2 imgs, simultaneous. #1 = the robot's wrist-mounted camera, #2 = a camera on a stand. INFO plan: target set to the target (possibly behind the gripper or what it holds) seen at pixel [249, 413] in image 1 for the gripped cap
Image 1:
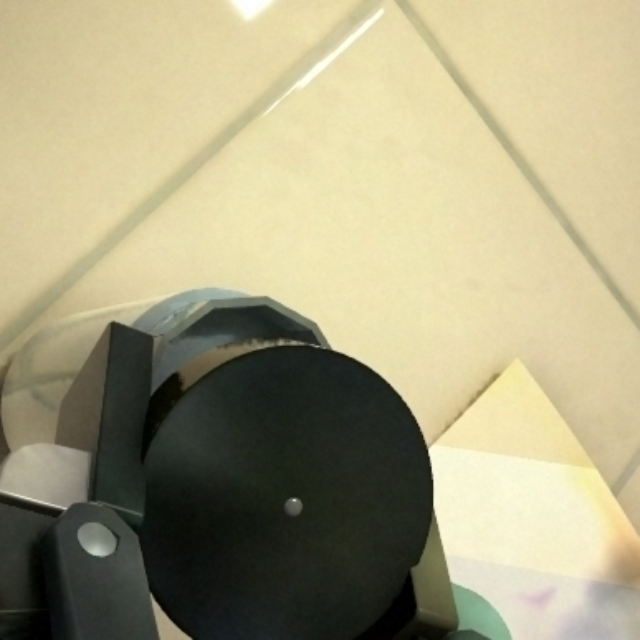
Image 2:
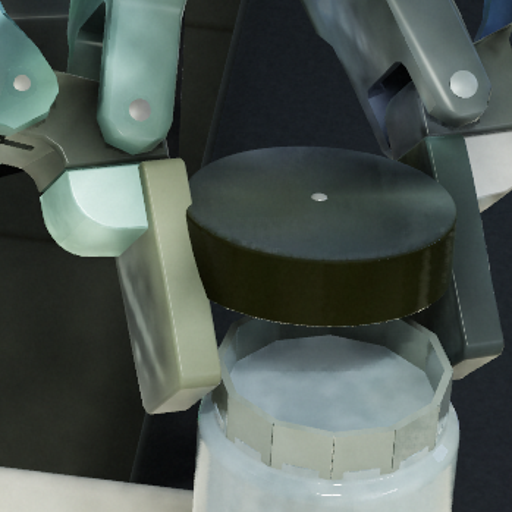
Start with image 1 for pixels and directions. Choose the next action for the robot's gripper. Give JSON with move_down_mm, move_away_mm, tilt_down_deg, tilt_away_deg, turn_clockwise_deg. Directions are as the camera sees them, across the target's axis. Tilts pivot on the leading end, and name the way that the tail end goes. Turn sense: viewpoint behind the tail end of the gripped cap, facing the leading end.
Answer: {"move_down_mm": -10.7, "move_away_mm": 2.2, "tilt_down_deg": -9, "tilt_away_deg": 5, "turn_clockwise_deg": 0}
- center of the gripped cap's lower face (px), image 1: (261,486)
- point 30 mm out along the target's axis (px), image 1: (346,419)
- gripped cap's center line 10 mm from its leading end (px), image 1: (286,503)
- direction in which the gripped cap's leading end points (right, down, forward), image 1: [-0.31, -0.05, 0.95]
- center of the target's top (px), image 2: (334,364)
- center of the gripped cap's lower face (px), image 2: (314,268)
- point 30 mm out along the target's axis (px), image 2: (347,209)
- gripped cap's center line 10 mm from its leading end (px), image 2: (318,211)
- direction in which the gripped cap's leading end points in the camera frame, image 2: [-0.05, 0.89, 0.46]
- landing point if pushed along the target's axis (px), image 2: (310,326)
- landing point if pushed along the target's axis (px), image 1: (229,480)
